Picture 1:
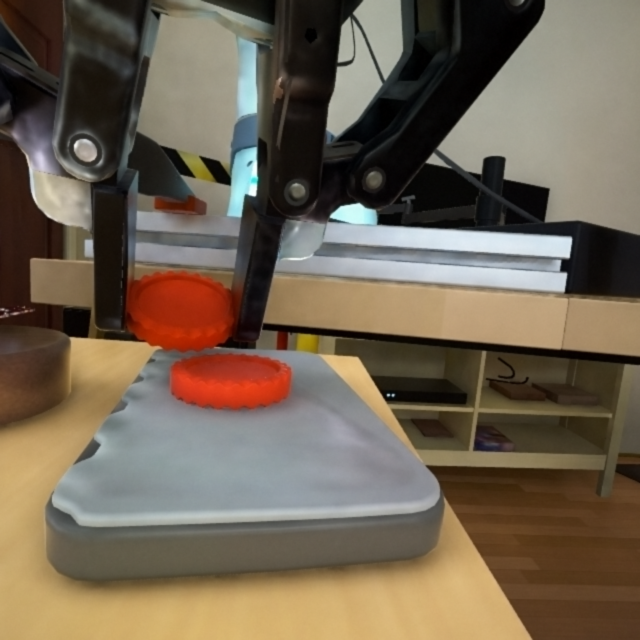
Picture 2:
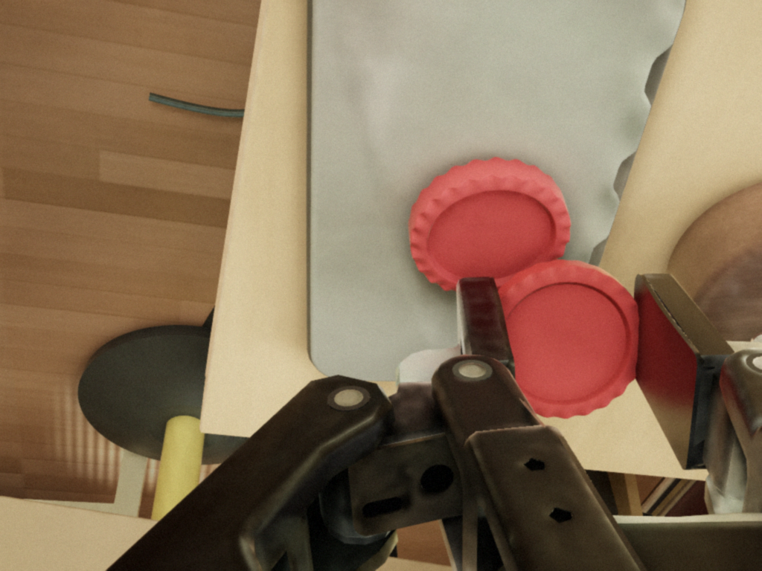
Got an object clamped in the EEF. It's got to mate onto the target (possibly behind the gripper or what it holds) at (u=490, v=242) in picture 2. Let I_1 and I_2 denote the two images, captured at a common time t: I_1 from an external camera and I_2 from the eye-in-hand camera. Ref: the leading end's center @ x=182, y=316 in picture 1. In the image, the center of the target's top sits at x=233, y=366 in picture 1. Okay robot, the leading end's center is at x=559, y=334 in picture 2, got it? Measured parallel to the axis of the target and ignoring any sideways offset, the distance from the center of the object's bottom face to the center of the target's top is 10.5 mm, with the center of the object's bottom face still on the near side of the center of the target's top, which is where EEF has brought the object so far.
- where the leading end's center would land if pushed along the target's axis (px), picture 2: x=549, y=297
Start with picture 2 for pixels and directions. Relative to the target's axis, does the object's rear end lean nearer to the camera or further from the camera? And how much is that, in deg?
29 deg nearer
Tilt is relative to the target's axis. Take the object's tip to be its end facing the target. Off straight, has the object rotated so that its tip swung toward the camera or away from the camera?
Away from the camera
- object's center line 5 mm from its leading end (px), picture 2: x=563, y=342
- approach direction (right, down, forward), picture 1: [-0.08, 0.99, 0.13]
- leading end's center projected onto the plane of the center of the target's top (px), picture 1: x=181, y=351
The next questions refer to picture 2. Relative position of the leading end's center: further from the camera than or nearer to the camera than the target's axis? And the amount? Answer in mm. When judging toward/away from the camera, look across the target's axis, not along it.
20 mm further
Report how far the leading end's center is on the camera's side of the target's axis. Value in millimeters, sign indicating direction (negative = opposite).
-20
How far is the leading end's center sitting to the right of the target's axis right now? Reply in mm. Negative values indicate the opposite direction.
+9
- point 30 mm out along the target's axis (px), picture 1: x=239, y=254
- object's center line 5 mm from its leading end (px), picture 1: x=183, y=303
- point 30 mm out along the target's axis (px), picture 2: x=515, y=357
